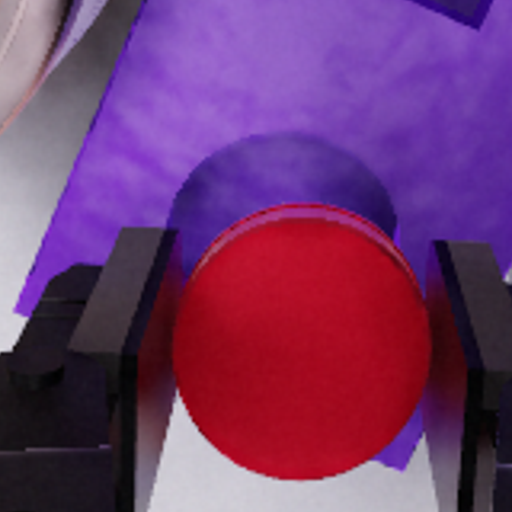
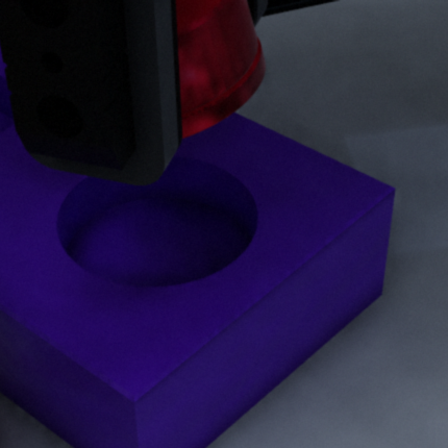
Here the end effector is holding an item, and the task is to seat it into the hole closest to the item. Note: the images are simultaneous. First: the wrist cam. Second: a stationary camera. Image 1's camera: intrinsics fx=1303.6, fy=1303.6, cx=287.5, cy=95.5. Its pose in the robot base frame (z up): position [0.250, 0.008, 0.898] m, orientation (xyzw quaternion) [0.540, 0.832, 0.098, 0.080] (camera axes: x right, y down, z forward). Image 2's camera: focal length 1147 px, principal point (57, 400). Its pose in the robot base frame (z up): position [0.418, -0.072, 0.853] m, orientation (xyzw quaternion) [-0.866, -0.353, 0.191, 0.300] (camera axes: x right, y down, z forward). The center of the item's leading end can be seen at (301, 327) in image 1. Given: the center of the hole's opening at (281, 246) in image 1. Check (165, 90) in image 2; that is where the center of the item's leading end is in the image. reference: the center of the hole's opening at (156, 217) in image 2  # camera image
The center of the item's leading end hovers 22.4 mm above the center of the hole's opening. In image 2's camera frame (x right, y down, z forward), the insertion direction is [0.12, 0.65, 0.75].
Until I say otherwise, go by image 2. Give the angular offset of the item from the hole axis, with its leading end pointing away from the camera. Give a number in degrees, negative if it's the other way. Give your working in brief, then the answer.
If it were straight, the item would be seen about 56° from end-on
It's seen about 62° from end-on
Its back end leans 62 - 56 = 6° away from the camera, so its leading end points toward the camera
Final answer: -6
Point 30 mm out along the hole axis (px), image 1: (273, 340)
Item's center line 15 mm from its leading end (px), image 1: (300, 352)
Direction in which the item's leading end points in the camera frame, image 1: [0.02, -0.01, 1.00]
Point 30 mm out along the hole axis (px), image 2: (144, 56)
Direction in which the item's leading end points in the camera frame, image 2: [0.33, 0.69, 0.64]
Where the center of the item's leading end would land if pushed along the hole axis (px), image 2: (172, 207)
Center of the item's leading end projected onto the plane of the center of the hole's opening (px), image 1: (304, 258)
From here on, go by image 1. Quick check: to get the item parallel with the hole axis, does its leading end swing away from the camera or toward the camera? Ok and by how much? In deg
Toward, 14°
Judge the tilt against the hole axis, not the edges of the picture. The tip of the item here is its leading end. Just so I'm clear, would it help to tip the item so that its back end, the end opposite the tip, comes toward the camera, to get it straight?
No
